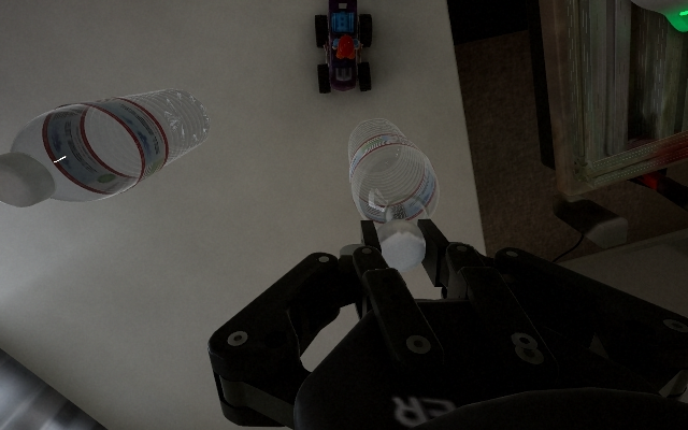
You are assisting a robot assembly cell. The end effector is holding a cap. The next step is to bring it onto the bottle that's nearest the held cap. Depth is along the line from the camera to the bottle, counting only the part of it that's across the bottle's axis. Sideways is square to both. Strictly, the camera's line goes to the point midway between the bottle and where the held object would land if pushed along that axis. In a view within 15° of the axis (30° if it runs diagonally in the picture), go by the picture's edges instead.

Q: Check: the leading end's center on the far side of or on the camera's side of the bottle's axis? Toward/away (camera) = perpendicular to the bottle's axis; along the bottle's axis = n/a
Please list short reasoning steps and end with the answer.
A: Leading end at [396, 241], bottle at [409, 224]
Gap along the axis ≈ 8.3 mm
Pushed straight on, it lands at [394, 233]
Its miss has a component of 3.7 px away from the camera
Scale that way ≈ 1.47 px/mm
Offset = 3.7 / 1.47 = 2.5 mm
Answer: far side
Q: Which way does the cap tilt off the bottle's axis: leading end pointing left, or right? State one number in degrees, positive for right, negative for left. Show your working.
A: Leading end at [396, 241]
10 mm back along its center line: [400, 251]
If it were straight, that would be at [400, 251]
The difference has a component of 0.1 px right
At about 1.91 px/mm, that's 0.1 / 1.91 = 0.1 mm
Its back end leans asin(0.1 / 10) = 1° that way, so its leading end points left
Answer: -1
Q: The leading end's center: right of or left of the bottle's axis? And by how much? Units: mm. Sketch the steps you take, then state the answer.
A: Leading end at [396, 241], bottle at [409, 224]
Gap along the axis ≈ 8.3 mm
Pushed straight on, it lands at [394, 233]
Its miss has a component of 17.6 px left
Scale that way ≈ 1.75 px/mm
Offset = 17.6 / 1.75 = 10.1 mm
Answer: 10.1 mm left
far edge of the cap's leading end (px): [404, 259]
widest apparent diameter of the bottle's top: 40 px
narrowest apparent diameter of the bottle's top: 33 px
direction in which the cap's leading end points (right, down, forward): [-0.03, -0.47, 0.88]
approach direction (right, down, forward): [-0.01, -0.46, 0.89]
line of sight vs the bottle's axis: 32°
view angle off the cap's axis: 35°
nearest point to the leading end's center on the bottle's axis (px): [412, 231]
